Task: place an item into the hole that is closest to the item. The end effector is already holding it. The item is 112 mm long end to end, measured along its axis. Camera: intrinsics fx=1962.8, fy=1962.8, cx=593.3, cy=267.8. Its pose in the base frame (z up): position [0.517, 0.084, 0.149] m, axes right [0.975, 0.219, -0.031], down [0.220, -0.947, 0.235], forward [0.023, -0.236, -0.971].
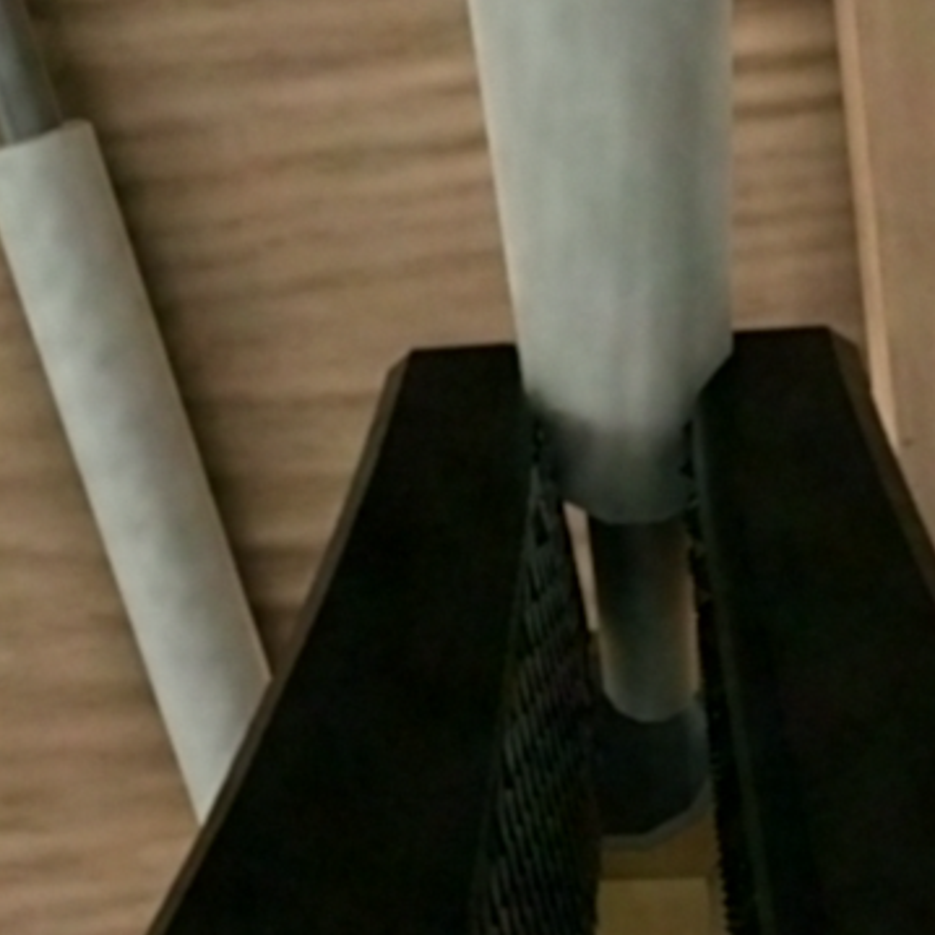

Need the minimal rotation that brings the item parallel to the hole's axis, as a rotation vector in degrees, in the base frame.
[-6, -2, 0]
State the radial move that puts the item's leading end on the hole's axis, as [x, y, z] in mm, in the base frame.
[-1.9, -0.7, 0.2]
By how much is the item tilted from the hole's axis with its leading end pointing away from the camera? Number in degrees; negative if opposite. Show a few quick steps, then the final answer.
If it were straight, the item would be seen about 32° from end-on
It's seen about 26° from end-on
Its tail end leans 32 - 26 = 6° toward the camera, so its leading end points away from the camera
So: 6
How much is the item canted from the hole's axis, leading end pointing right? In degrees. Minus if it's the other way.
0
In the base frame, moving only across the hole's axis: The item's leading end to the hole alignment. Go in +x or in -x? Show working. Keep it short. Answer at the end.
Move right ≈ -2.0 mm, along [0.95, 0.30, -0.05]
Move away from the camera ≈ -0.1 mm, along [-0.20, 0.50, -0.84]
x: -2.0 × 0.95 + -0.1 × -0.2 = -1.9 mm
So: -x
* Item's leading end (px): (651, 680)
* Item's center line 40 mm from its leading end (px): (612, 155)
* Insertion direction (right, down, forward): [0.06, 0.69, 0.72]
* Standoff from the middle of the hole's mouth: 6.0 mm
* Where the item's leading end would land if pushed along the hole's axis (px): (655, 742)
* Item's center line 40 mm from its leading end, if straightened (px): (605, 71)
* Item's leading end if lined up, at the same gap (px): (611, 686)
